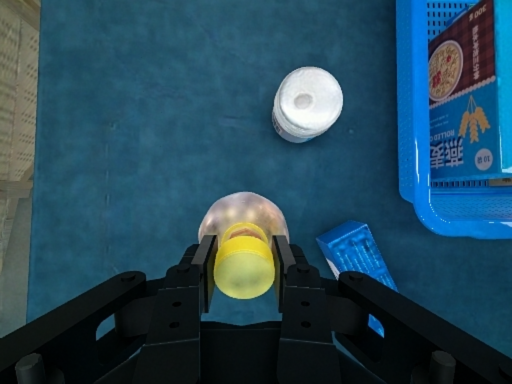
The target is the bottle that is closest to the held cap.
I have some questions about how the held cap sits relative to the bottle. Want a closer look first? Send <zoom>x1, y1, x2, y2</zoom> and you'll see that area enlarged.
<zoom>190, 210, 290, 310</zoom>
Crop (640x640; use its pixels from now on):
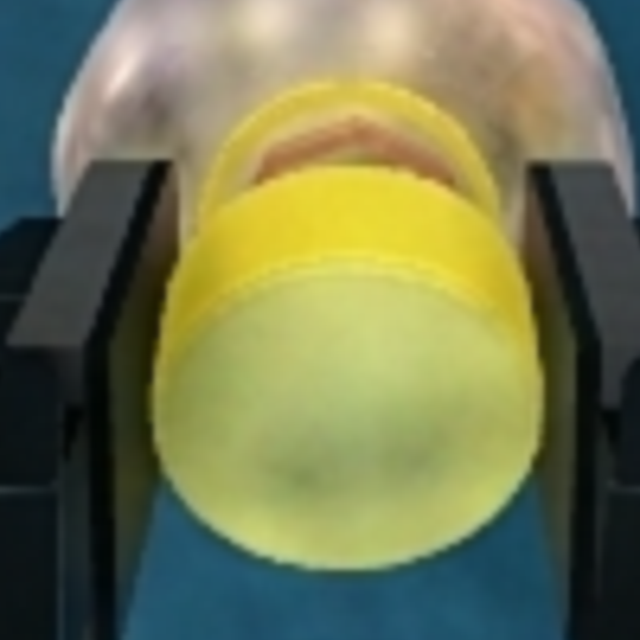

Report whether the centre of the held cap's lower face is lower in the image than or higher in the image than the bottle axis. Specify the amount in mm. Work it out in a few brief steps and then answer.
Leading end at (347, 313), bottle at (350, 259)
Gap along the axis ≈ 21.3 mm
Pushed straight on, it lands at (345, 263)
Its miss has a component of 3.3 px down in the image
Scale that way ≈ 10.93 px/mm
Offset = 3.3 / 10.93 = 0.3 mm
Answer: lower, 0.3 mm

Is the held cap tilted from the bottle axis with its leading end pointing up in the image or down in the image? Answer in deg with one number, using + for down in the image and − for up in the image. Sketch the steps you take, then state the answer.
Leading end at (347, 313)
10 mm back along its center line: (348, 394)
If it were straight, that would be at (348, 342)
The difference has a component of 54.8 px down in the image
At about 13.29 px/mm, that's 54.8 / 13.29 = 4.1 mm
Its back end leans asin(4.1 / 10) = 24° that way, so its leading end points up in the image
Answer: -24

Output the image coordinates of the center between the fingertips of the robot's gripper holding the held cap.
(350, 305)

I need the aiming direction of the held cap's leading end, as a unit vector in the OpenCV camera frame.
[-0.04, -0.41, 0.91]

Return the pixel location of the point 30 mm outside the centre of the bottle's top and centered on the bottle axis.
(354, 334)
